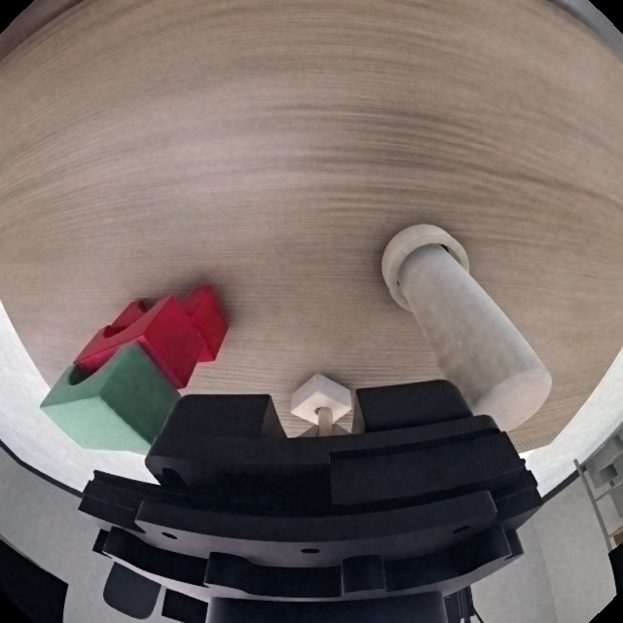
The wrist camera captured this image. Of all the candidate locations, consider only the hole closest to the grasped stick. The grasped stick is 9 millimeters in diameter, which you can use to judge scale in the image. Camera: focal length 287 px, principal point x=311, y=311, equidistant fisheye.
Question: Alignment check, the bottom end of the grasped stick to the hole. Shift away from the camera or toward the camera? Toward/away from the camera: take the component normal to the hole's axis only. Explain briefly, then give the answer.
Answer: Leading end at x=325, y=412, hole at x=321, y=411
Gap along the axis ≈ 4.9 mm
Pushed straight in, it lands at x=325, y=406
Its miss has a component of 5.1 px toward the camera
Scale that way ≈ 0.92 px/mm
Offset = 5.1 / 0.92 = 5.5 mm
So: away
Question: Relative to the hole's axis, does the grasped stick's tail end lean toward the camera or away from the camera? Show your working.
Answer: If it were straight, the grasped stick would be seen about 54° from end-on
It's seen about 26° from end-on
Its tail end leans 54 - 26 = 28° toward the camera, so its leading end points away from the camera
So: toward
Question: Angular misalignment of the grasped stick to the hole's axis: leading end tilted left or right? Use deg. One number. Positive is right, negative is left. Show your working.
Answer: Leading end at x=325, y=412
20 mm back along its center line: x=325, y=427
If it were straight, that would be at x=325, y=439
The difference has a component of 0.0 px right
At about 1.75 px/mm, that's 0.0 / 1.75 = 0.0 mm
Its tail end leans asin(0.0 / 20) = 0° that way
So: 0
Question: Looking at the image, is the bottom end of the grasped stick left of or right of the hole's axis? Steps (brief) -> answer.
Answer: Leading end at x=325, y=412, hole at x=321, y=411
Gap along the axis ≈ 4.9 mm
Pushed straight in, it lands at x=325, y=406
Its miss has a component of 3.5 px right
Scale that way ≈ 1.55 px/mm
Offset = 3.5 / 1.55 = 2.3 mm
So: right
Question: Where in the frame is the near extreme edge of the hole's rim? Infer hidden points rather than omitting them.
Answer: x=321, y=407
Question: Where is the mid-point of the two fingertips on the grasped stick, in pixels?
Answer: x=325, y=430
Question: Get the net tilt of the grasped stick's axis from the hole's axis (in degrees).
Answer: 28
